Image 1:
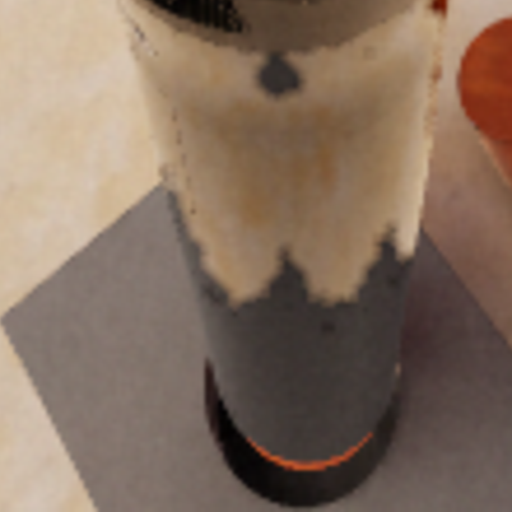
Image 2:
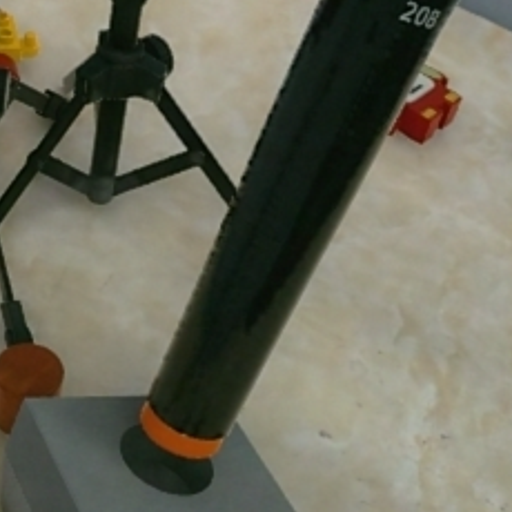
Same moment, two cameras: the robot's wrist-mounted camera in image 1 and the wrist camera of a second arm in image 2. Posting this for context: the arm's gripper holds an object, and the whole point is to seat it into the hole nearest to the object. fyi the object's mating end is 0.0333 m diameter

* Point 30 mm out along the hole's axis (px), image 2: (197, 398)
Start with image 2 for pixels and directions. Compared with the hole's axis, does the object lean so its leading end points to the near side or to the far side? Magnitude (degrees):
Near side, 3.6°
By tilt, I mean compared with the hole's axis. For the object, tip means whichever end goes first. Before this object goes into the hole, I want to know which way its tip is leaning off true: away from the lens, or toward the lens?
Toward the lens
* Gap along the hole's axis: 12.4 mm
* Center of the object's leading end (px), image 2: (179, 431)
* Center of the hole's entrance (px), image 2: (167, 458)
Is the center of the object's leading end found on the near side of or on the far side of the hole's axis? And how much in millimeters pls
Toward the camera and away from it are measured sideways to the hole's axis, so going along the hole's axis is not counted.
Far side, 1.7 mm
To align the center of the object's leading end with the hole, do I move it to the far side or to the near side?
Near side
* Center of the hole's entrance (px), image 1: (302, 382)
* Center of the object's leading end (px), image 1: (305, 363)
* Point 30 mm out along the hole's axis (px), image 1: (288, 337)
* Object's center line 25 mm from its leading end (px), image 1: (303, 323)
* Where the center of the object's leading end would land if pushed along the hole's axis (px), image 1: (311, 381)
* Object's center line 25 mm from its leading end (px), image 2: (205, 377)
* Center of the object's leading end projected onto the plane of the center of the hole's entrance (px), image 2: (167, 455)
